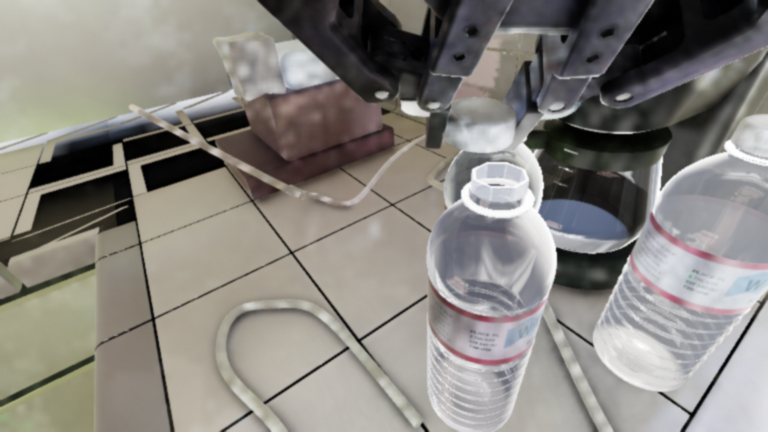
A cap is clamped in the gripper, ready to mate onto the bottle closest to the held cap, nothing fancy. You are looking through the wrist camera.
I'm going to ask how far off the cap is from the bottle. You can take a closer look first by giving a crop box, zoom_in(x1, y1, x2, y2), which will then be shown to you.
zoom_in(410, 50, 600, 240)
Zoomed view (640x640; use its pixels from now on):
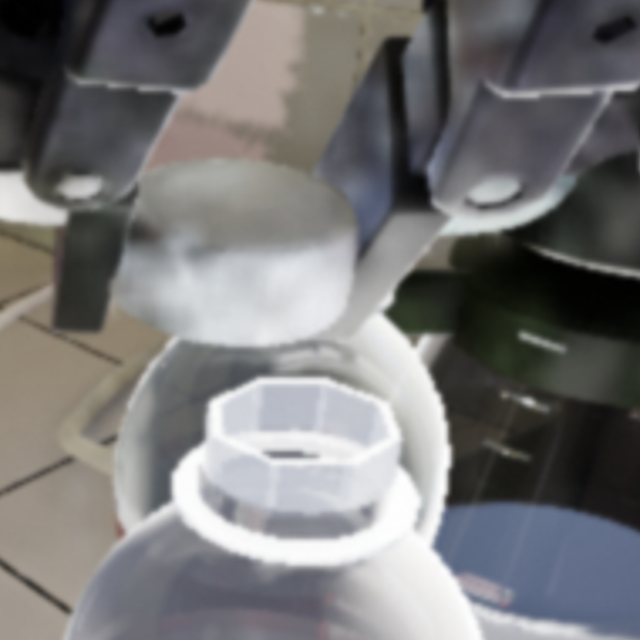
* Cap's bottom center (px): [223, 287]
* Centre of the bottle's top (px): [301, 418]
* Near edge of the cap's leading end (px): [211, 346]
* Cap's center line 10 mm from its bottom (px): [237, 213]
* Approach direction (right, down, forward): [0.08, 0.80, 0.59]
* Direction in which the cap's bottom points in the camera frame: [0.01, 0.75, 0.67]
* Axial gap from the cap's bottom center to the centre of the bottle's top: 15.2 mm
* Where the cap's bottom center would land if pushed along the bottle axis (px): [213, 392]
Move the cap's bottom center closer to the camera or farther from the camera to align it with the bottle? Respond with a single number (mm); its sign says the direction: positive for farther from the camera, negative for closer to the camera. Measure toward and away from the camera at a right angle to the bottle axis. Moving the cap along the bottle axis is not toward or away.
-5.4
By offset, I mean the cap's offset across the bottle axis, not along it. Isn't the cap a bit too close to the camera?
No
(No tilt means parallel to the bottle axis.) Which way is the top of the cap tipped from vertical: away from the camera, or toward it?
toward
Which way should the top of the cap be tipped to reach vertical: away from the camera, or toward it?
away
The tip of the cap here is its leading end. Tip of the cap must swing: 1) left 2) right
2
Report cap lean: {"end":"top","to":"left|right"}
{"end":"top","to":"right"}
